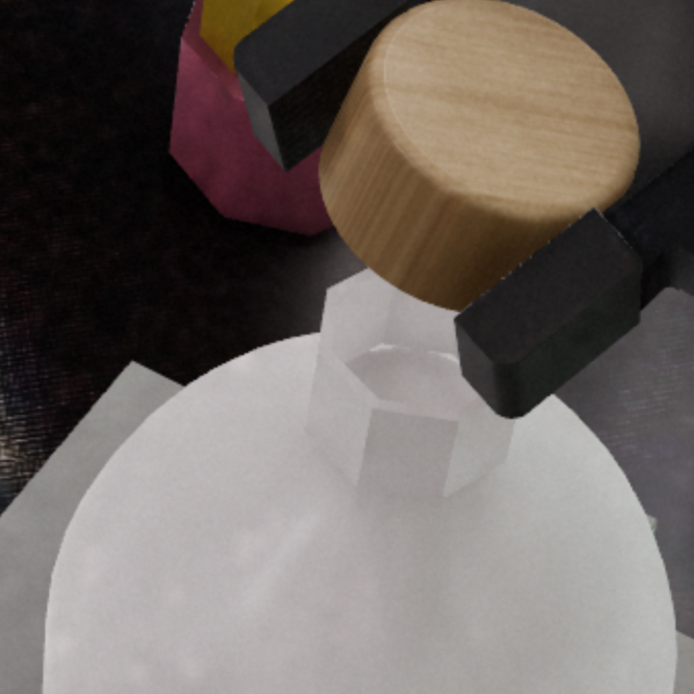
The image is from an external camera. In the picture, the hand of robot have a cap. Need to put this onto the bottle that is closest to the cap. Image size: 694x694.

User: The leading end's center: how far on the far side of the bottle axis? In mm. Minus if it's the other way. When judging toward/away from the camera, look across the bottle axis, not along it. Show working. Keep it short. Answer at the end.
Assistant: Leading end at [453, 201], bottle at [424, 336]
Gap along the axis ≈ 21.2 mm
Pushed straight on, it lands at [426, 334]
Its miss has a component of 1.7 px farther from the camera
Scale that way ≈ 6.76 px/mm
Offset = 1.7 / 6.76 = 0.3 mm
So: 0.3
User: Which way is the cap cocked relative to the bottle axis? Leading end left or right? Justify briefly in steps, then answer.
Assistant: Leading end at [453, 201]
10 mm back along its center line: [486, 142]
If it were straight, that would be at [467, 134]
The difference has a component of 20.1 px right
At about 9.75 px/mm, that's 20.1 / 9.75 = 2.1 mm
Its upper end leans asin(2.1 / 10) = 12° that way, so its leading end points left
So: left
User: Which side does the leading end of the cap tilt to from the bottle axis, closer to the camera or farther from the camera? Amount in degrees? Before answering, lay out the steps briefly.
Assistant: Leading end at [453, 201]
10 mm back along its center line: [486, 142]
If it were straight, that would be at [467, 134]
The difference has a component of 2.7 px closer to the camera
At about 6.75 px/mm, that's 2.7 / 6.75 = 0.4 mm
Its upper end leans asin(0.4 / 10) = 2° that way, so its leading end points farther from the camera
So: farther, 2°
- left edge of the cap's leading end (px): [319, 154]
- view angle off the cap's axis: 44°
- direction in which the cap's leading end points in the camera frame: [-0.36, 0.63, 0.69]
